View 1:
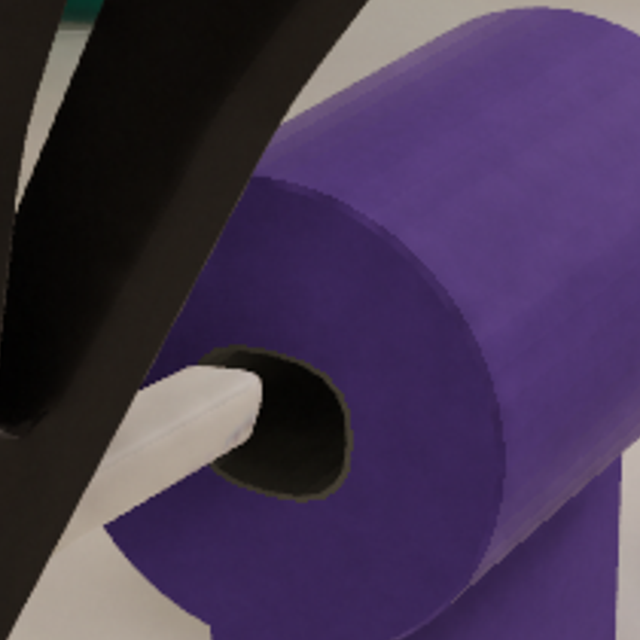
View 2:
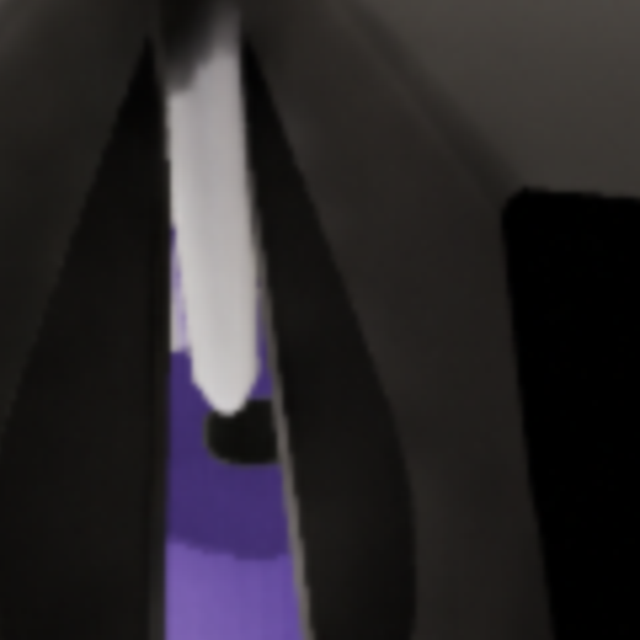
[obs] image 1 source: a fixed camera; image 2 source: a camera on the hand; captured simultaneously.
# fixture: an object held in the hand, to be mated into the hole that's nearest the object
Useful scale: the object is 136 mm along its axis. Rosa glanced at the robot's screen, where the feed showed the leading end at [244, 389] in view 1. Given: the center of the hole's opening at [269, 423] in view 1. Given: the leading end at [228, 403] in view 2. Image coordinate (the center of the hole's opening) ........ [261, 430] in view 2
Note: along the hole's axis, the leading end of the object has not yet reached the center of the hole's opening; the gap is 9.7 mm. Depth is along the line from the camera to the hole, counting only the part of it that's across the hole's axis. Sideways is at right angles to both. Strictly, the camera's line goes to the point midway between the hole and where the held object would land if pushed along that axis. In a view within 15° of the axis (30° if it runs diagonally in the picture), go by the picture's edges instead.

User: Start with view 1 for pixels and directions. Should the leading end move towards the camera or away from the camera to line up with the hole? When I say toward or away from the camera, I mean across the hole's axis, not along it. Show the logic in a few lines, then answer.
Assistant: View 1: leading end at [244, 389], hole at [269, 423]
View 2: leading end at [228, 403], hole at [261, 430]
Let g be the gap along the axis, d the offset away from view 1's camera, and s the offset downward in view 1
s ≈ -2.6 mm
In view 1 it looks 0.0 mm out along the axis: 0.58 g + 0.81 d + 0.01 s = 0.0
In view 2 it looks -2.9 mm across the axis (right is positive): 0.69 d - 0.72 s = -2.9
Solving: g = 9.7 mm, d = -6.9 mm
So: Away
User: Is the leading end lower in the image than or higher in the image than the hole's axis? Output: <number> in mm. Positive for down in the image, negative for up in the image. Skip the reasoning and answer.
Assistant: -2.6
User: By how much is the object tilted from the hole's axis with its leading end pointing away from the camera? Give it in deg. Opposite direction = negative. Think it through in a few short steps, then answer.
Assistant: If it were straight, the object would be seen about 36° from end-on
It's seen about 33° from end-on
Its rear end leans 36 - 33 = 3° towards the camera, so its leading end points away from the camera
So: 3
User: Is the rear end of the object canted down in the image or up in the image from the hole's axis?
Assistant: Up
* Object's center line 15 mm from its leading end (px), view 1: [118, 456]
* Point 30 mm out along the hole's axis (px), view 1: [18, 601]
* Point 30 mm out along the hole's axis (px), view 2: [247, 166]
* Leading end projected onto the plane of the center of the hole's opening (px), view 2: [233, 480]
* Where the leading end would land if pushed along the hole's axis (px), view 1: [318, 338]
